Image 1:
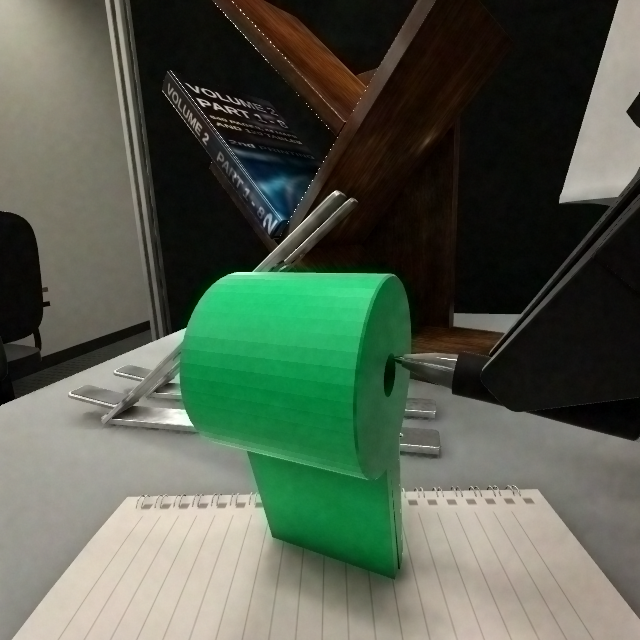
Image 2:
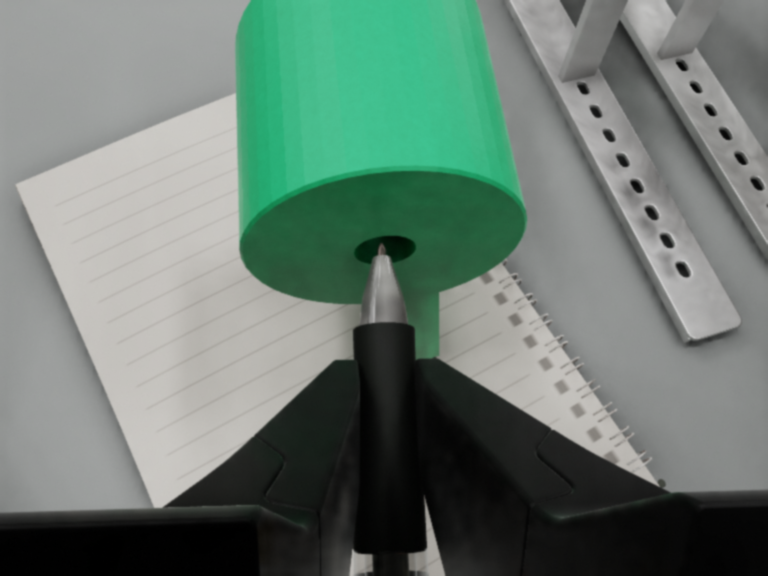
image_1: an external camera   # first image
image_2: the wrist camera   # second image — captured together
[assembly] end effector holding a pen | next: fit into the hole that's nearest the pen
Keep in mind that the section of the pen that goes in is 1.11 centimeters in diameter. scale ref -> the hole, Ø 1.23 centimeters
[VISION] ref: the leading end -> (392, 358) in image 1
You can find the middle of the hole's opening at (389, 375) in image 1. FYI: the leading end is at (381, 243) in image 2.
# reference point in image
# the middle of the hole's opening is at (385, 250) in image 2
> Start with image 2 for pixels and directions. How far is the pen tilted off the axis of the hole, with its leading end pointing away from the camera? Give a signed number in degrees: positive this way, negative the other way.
-5

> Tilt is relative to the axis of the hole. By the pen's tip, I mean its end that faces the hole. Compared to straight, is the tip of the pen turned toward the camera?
Yes

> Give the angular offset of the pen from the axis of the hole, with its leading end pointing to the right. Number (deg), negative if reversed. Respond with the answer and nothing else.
5

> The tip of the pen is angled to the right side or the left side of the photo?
It is angled to the right side.

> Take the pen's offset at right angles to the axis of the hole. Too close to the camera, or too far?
Too close.
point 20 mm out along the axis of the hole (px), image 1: (466, 384)
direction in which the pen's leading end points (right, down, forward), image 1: [-0.87, -0.17, 0.46]
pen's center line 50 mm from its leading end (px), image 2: (389, 528)
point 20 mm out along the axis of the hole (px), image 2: (397, 347)
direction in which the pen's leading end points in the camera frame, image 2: [-0.03, -0.95, 0.31]
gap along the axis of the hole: 1 mm
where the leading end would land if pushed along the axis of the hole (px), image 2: (380, 238)
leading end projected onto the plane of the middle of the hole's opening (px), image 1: (388, 357)
